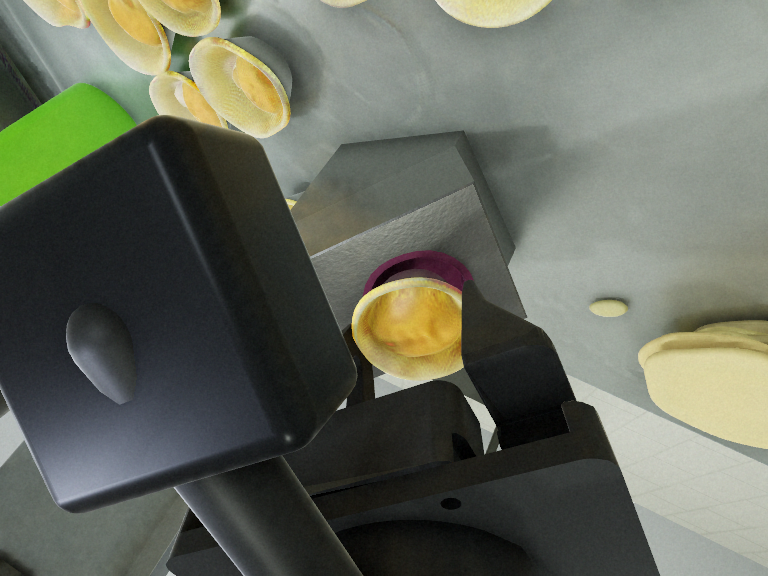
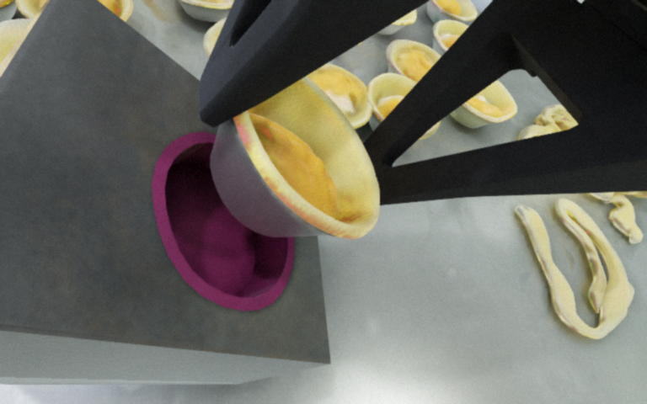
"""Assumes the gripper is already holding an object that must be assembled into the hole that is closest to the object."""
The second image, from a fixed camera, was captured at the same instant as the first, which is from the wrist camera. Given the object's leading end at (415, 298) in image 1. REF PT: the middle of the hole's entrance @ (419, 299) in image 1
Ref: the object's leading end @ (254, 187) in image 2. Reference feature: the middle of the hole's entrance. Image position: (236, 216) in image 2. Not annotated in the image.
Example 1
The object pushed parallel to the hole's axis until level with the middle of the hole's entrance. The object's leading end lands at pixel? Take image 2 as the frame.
(237, 197)
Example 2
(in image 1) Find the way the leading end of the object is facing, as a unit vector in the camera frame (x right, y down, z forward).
[0.04, -0.57, 0.82]
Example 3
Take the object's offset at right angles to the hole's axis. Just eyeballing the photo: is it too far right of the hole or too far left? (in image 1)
It's too far left.
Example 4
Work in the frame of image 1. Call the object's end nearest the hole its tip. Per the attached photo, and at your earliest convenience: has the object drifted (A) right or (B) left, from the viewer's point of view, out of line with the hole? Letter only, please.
B
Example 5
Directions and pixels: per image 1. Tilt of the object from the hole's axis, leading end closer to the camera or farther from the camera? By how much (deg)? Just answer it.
3 degrees farther
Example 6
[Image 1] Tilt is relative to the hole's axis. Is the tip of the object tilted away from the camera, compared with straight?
Yes
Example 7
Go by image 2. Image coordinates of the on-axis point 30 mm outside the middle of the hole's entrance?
(324, 170)
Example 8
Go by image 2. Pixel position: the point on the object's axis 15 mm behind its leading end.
(292, 159)
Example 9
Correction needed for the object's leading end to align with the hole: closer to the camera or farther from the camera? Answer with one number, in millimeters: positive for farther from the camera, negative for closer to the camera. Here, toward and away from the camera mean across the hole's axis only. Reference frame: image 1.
6.4
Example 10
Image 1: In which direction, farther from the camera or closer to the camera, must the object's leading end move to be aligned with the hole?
Farther
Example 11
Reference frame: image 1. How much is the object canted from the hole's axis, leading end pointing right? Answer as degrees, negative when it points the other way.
6
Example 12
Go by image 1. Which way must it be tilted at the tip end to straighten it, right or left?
left
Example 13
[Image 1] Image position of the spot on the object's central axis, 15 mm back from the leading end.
(416, 320)
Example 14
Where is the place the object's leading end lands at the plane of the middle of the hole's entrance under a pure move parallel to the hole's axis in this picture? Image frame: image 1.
(413, 289)
